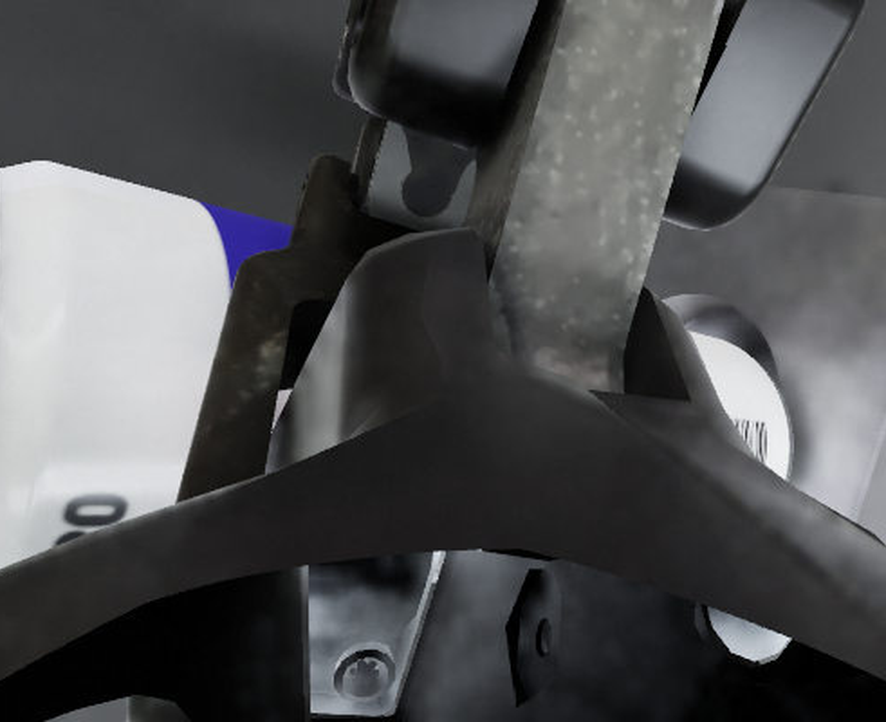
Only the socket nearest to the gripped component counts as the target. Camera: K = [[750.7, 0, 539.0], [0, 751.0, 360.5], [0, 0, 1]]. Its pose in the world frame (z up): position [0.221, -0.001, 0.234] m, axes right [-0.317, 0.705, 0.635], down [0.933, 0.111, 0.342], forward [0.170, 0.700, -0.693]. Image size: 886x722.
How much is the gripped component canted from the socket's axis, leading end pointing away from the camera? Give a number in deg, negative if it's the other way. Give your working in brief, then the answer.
Leading end at [696, 445]
50 mm back along its center line: [572, 434]
If it were straight, that would be at [575, 438]
The difference has a component of 3.3 px away from the camera
At about 3.21 px/mm, that's 3.3 / 3.21 = 1.0 mm
Its rear end leans asin(1.0 / 50) = 1° that way, so its leading end points towards the camera
Answer: -1
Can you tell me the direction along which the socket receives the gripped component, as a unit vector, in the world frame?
[0.00, 1.00, 0.00]
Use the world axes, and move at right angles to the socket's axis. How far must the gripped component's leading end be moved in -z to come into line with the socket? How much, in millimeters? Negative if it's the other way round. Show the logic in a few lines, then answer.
Move down in the image ≈ -12.3 mm, along [0.95, 0.00, 0.32]
Move away from the camera ≈ 8.6 mm, along [0.32, 0.00, -0.95]
z: -12.3 × 0.32 + 8.6 × -0.95 = -12.1 mm
Answer: 12.1
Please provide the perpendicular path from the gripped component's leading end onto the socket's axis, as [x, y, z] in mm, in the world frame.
[-8.9, 0.0, -12.1]
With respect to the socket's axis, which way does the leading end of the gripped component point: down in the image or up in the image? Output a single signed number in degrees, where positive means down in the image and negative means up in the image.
1
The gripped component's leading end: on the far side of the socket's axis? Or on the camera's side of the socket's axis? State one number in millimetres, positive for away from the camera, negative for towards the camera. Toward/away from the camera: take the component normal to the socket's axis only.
-8.6
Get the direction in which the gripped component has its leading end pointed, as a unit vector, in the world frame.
[0.01, 1.00, 0.02]
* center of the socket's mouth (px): [680, 400]
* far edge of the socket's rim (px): [598, 394]
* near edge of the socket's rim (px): [779, 407]
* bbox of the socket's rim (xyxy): [598, 294, 780, 508]
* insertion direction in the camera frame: [0.71, 0.11, 0.70]
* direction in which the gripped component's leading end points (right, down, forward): [0.72, 0.13, 0.68]
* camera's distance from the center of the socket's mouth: 22.1 cm
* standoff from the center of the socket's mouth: 2.7 mm
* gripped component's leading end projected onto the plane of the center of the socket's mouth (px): [702, 445]
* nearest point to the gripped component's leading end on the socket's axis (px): [674, 399]
